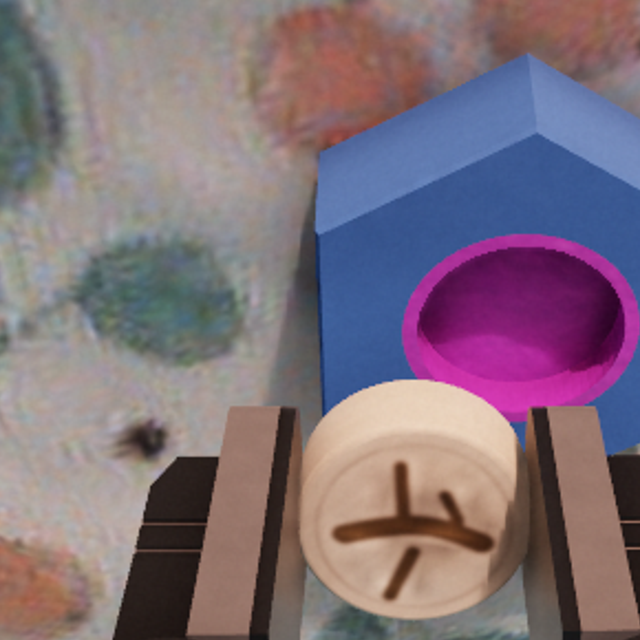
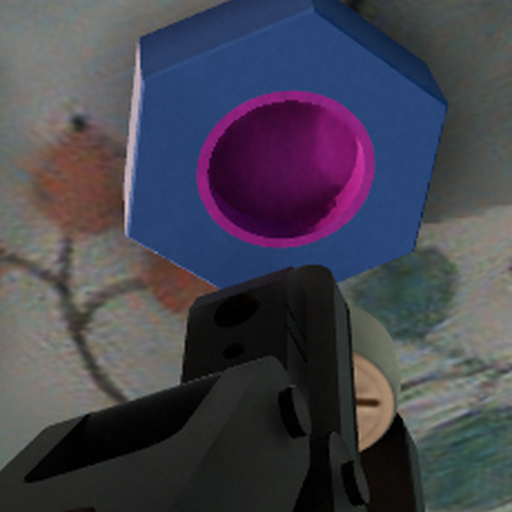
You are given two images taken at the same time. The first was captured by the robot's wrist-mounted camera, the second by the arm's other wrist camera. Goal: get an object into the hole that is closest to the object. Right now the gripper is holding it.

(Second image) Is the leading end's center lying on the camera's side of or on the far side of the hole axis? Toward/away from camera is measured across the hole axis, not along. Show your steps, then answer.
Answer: The second image: leading end at (316, 357), hole at (286, 172)
The first image: leading end at (414, 476), hole at (521, 333)
Let g be the gap along the axis, d the offset away from the second image's camera, and s the offset to the right in the second image
s ≈ -2.8 mm
In the second image it looks 28.3 mm out along the axis: 0.5 g + 0.86 d + 0.01 s = 28.3
In the first image it looks 14.2 mm out along the axis: 0.62 g - 0.23 d + 0.75 s = 14.2
Solving: g = 31.7 mm, d = 14.5 mm
Final answer: far side
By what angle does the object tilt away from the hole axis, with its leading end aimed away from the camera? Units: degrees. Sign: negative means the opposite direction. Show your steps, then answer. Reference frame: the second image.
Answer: Leading end at (316, 357)
10 mm back along its center line: (314, 404)
If it were straight, that would be at (326, 399)
The difference has a component of 2.3 px away from the camera
At about 5.29 px/mm, that's 2.3 / 5.29 = 0.4 mm
Its rear end leans asin(0.4 / 10) = 2° that way, so its leading end points towards the camera
Final answer: -2
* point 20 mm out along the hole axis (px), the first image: (532, 440)
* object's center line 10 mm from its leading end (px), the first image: (414, 528)
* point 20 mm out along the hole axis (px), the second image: (304, 235)
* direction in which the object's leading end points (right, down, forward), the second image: [0.01, -0.58, 0.82]
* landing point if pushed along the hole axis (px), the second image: (288, 246)
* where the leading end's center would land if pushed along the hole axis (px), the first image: (411, 299)
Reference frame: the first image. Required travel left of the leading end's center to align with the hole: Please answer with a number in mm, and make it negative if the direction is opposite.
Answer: -13.4
